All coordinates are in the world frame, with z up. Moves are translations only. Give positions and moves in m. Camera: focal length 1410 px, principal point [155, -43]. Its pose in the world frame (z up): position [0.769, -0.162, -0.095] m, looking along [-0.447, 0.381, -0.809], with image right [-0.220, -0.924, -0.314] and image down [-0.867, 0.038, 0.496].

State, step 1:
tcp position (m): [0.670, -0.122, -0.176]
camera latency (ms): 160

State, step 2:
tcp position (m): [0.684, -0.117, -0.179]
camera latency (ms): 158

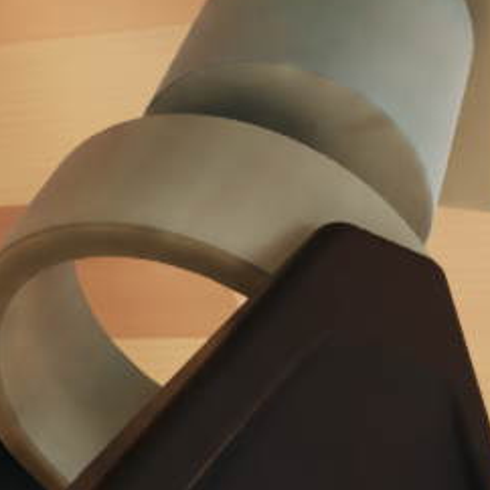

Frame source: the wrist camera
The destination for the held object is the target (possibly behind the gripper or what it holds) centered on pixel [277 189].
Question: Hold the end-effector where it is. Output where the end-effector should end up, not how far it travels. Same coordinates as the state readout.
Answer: [0.684, -0.117, -0.179]
